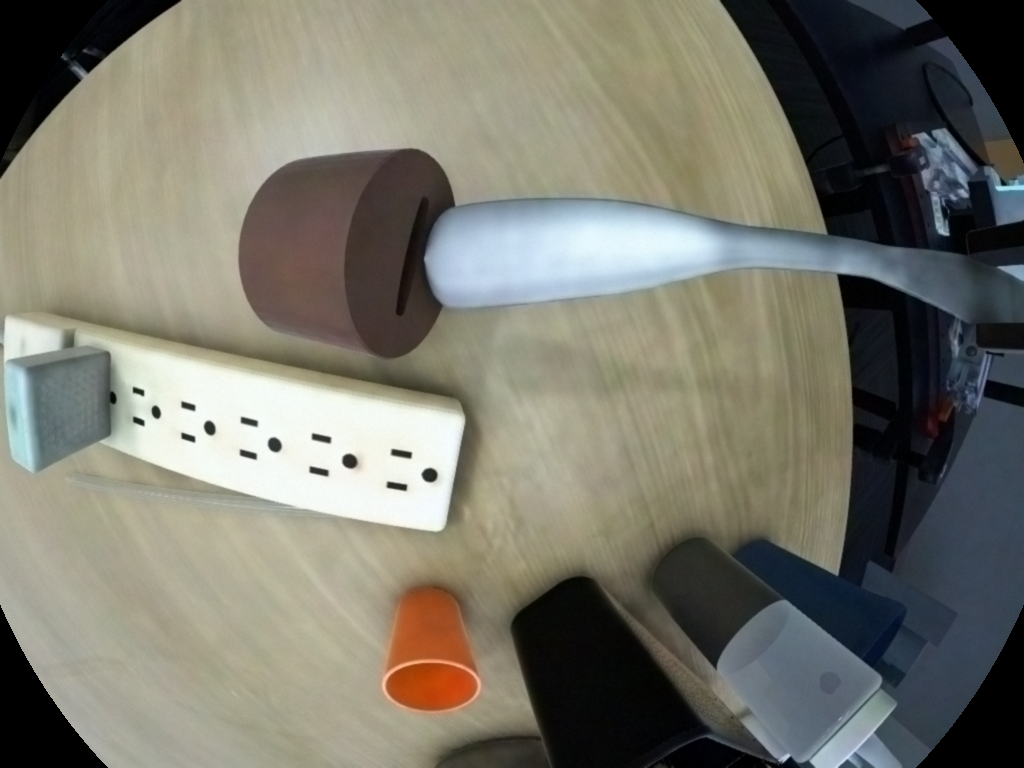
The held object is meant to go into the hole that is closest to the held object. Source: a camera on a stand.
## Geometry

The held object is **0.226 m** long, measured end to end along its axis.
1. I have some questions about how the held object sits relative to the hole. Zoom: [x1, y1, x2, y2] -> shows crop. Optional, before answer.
[350, 70, 830, 550]
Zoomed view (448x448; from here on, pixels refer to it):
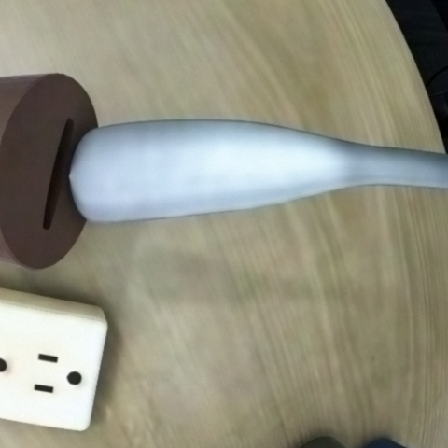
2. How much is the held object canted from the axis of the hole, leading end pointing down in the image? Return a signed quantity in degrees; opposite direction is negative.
12
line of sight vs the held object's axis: 66°
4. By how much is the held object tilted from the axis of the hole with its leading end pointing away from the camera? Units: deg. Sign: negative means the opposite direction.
-4
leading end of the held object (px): (70, 176)
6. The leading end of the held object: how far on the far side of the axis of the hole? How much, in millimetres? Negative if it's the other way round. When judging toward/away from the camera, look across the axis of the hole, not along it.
2.0
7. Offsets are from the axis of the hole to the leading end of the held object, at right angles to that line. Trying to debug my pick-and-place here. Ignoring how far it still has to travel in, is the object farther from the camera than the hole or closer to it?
Farther
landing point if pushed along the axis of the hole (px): (62, 175)
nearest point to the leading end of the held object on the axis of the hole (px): (66, 173)
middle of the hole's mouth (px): (58, 172)
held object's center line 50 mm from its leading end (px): (300, 167)
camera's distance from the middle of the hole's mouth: 8.2 cm
